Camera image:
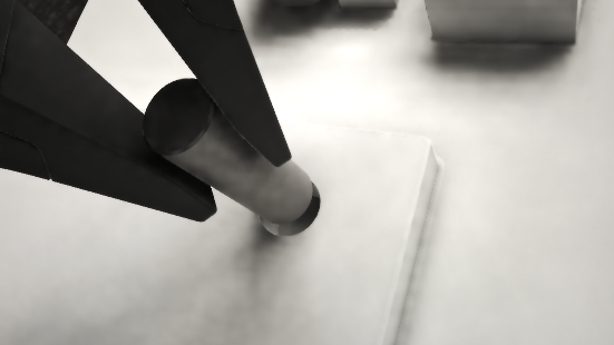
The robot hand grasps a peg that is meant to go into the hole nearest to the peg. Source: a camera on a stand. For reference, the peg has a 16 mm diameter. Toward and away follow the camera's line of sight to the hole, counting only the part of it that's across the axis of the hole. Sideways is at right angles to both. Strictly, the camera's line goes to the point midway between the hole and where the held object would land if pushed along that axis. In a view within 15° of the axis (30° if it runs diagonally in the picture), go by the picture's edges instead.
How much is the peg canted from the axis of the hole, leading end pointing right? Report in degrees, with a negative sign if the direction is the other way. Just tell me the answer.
6
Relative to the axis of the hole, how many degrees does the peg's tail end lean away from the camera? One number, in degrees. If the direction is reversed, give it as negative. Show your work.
Leading end at x=284, y=194
30 mm back along its center line: x=226, y=152
If it were straight, that would be at x=234, y=139
The difference has a component of 2.9 px towards the camera
At about 3.65 px/mm, that's 2.9 / 3.65 = 0.8 mm
Its tail end leans asin(0.8 / 30) = 2° that way, so its leading end points away from the camera
So: -2
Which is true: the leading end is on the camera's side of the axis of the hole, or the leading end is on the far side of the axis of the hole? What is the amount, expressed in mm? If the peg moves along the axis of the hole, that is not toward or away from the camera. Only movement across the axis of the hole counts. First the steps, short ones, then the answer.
Leading end at x=284, y=194, hole at x=288, y=205
Gap along the axis ≈ 2.9 mm
Pushed straight in, it lands at x=288, y=199
Its miss has a component of 5.0 px away from the camera
Scale that way ≈ 3.29 px/mm
Offset = 5.0 / 3.29 = 1.5 mm
So: 1.5 mm to the far side
